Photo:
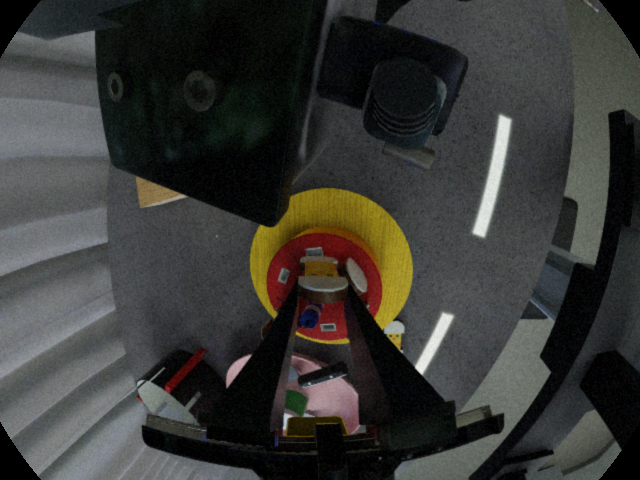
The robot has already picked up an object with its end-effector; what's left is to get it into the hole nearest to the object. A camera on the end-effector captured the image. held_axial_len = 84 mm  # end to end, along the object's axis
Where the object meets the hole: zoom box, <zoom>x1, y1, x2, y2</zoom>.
<zoom>260, 210, 360, 310</zoom>
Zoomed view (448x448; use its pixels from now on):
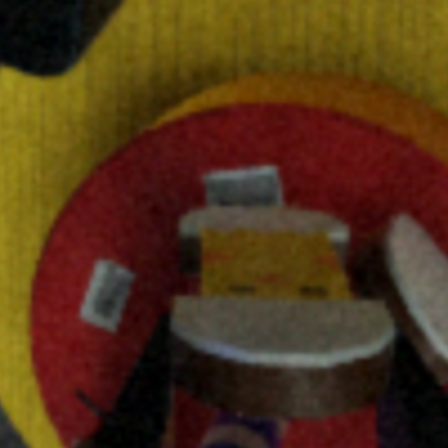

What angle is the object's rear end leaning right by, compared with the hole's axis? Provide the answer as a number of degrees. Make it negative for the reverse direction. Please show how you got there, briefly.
Leading end at [254, 207]
50 mm back along its center line: [271, 292]
If it were straight, that would be at [177, 309]
The difference has a component of 91.5 px right
At about 7.08 px/mm, that's 91.5 / 7.08 = 12.9 mm
Its rear end leans asin(12.9 / 50) = 15° that way, so its leading end points left
So: 15

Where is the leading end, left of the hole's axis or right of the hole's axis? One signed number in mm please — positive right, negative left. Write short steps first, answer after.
Leading end at [254, 207], hole at [243, 190]
Gap along the axis ≈ 5.4 mm
Pushed straight in, it lands at [261, 199]
Its miss has a component of 17.8 px right
Scale that way ≈ 5.32 px/mm
Offset = 17.8 / 5.32 = 3.3 mm
So: 3.3

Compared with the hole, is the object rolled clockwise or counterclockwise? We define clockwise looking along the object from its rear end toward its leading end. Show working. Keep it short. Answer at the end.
Across its leading end, its midline runs from [232, 207] to [277, 208]
Matched to the hole, that would run from [232, 211] to [276, 204]
So it's rolled about 12° clockwise
So: clockwise

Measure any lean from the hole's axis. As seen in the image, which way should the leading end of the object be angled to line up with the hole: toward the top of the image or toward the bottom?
top

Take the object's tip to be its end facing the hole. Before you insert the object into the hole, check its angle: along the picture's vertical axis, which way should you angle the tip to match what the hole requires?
Up

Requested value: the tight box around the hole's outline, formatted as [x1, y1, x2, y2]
[209, 171, 277, 209]

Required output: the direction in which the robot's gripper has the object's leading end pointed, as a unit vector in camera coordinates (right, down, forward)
[-0.06, -0.17, 0.98]

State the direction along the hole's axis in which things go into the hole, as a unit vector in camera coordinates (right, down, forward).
[0.20, -0.22, 0.95]

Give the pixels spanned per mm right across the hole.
5.3
